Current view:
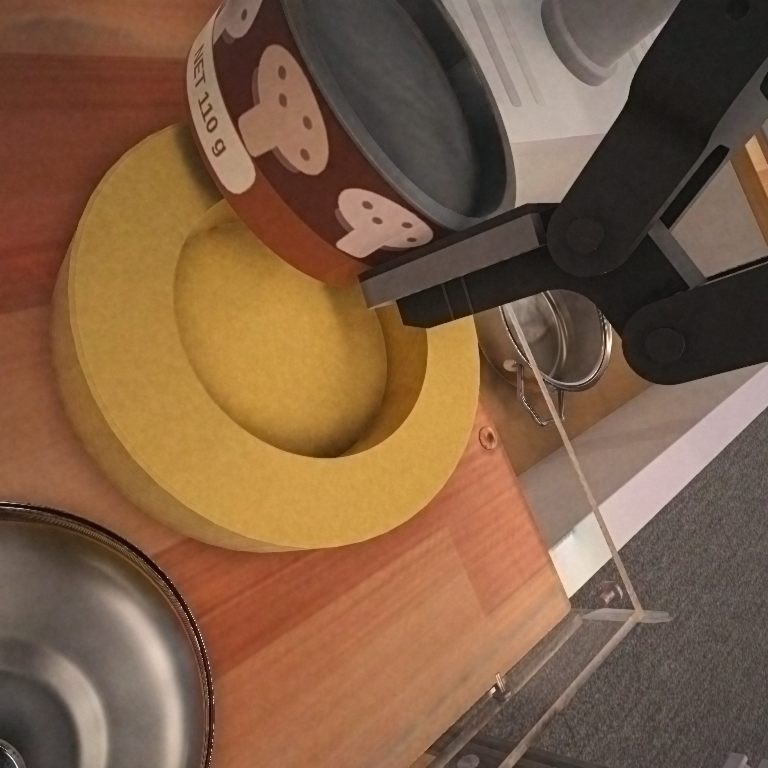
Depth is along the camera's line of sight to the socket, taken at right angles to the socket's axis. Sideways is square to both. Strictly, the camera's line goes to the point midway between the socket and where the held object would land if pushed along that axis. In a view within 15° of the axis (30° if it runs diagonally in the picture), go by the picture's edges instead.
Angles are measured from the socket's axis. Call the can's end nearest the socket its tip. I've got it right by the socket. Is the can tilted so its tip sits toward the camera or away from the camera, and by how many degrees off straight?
Tip toward the camera, 12.4°

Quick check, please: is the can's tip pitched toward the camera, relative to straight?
Yes

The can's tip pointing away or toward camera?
toward

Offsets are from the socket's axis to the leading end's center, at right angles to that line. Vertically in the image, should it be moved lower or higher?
Lower
